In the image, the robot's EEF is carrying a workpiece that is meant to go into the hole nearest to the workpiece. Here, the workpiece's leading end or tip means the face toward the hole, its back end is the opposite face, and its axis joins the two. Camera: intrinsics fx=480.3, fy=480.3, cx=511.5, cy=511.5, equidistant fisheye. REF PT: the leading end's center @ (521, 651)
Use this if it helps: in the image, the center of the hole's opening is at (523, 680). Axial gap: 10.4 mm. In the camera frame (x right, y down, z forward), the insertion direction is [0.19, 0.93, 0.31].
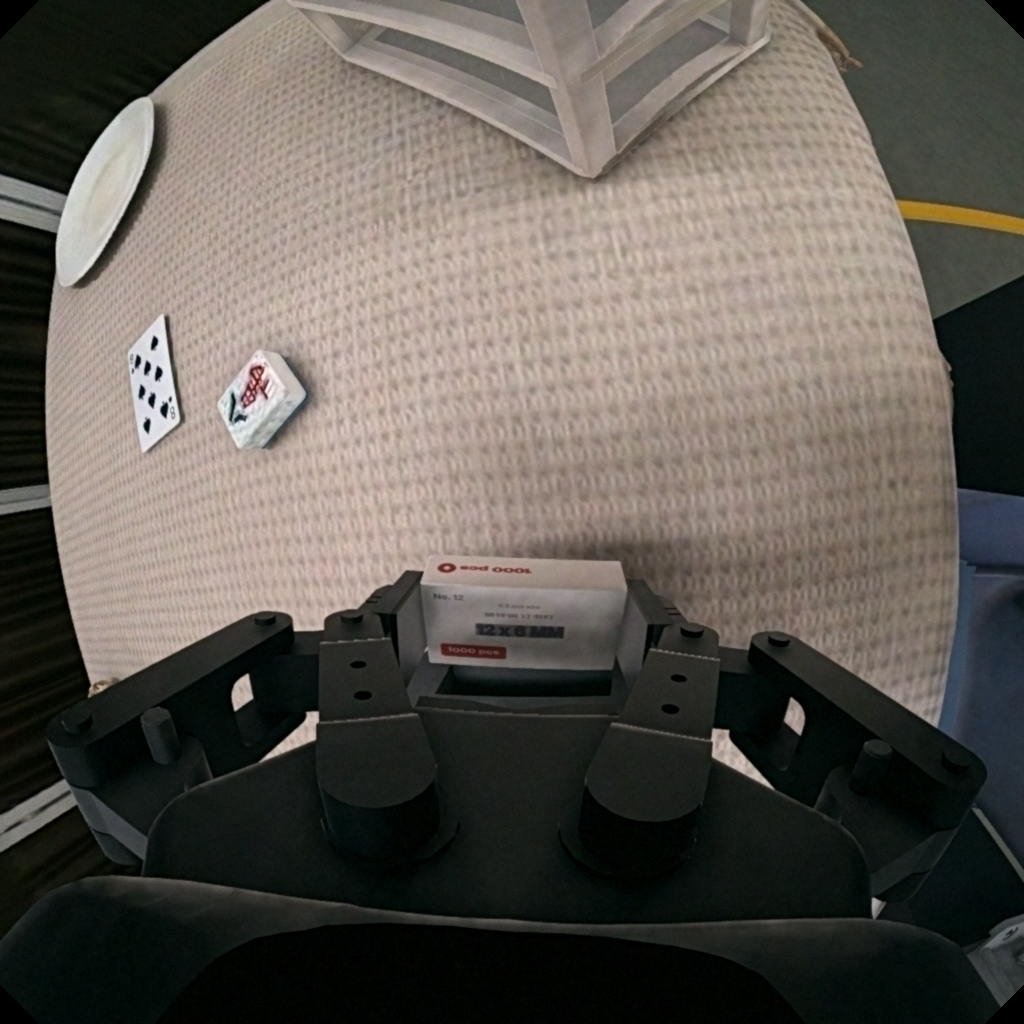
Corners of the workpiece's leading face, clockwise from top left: (437, 631), (607, 637), (612, 670), (429, 663)
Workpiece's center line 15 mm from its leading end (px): (523, 614)
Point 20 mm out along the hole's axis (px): (511, 629)
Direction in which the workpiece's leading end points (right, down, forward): [-0.02, 0.89, 0.46]
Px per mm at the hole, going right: 3.1
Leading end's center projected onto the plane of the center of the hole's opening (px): (527, 677)
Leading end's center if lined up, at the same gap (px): (517, 654)

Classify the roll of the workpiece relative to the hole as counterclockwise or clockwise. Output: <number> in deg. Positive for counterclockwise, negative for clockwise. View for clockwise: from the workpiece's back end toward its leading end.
10

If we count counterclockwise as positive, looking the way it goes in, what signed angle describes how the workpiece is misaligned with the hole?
10°

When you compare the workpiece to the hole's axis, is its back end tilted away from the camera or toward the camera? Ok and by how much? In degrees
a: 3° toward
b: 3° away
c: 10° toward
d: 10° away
c

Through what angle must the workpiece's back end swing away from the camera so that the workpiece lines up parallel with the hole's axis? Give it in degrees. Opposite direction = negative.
10

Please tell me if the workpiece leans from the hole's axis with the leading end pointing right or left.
Left

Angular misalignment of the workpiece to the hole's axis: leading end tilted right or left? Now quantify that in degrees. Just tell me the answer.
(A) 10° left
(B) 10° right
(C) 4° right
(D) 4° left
A

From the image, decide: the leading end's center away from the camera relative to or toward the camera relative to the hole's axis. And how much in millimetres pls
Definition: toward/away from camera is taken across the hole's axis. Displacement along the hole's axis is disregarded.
1.1 mm away

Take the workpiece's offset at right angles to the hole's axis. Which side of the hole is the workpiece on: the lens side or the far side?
the far side
